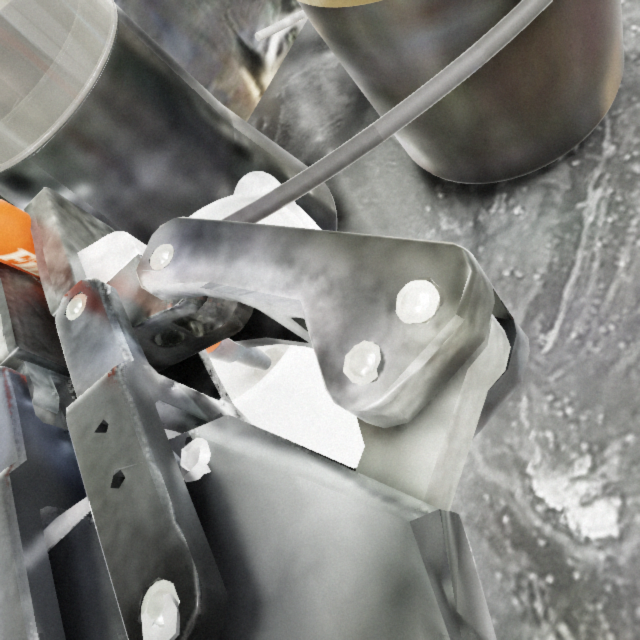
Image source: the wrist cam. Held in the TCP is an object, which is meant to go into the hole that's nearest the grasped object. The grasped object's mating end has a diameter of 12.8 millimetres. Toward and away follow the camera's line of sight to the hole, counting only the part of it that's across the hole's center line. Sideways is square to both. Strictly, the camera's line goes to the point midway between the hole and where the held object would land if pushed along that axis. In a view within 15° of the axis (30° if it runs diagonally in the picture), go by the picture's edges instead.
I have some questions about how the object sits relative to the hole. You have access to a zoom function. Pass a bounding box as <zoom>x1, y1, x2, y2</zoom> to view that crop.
<zoom>190, 300, 310, 420</zoom>
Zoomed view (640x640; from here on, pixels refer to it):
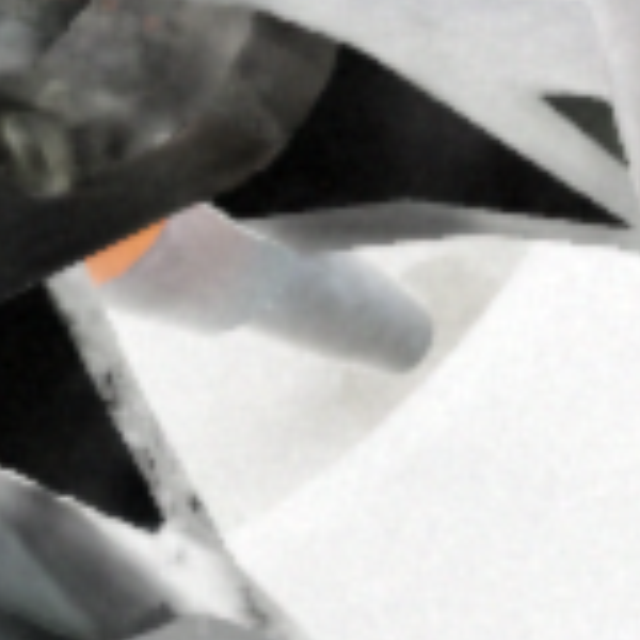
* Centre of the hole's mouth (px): [430, 355]
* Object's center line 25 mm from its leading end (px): [201, 237]
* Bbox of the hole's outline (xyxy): [341, 254, 523, 458]
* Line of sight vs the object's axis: 36 degrees
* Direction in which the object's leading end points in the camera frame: [0.46, 0.32, 0.83]
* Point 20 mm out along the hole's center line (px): [253, 245]
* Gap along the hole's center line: 1.2 mm
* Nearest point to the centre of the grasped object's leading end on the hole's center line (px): [421, 349]
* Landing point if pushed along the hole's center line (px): [429, 351]

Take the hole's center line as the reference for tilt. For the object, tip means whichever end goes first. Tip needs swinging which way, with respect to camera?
Toward the camera.

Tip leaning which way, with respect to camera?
Away from the camera.
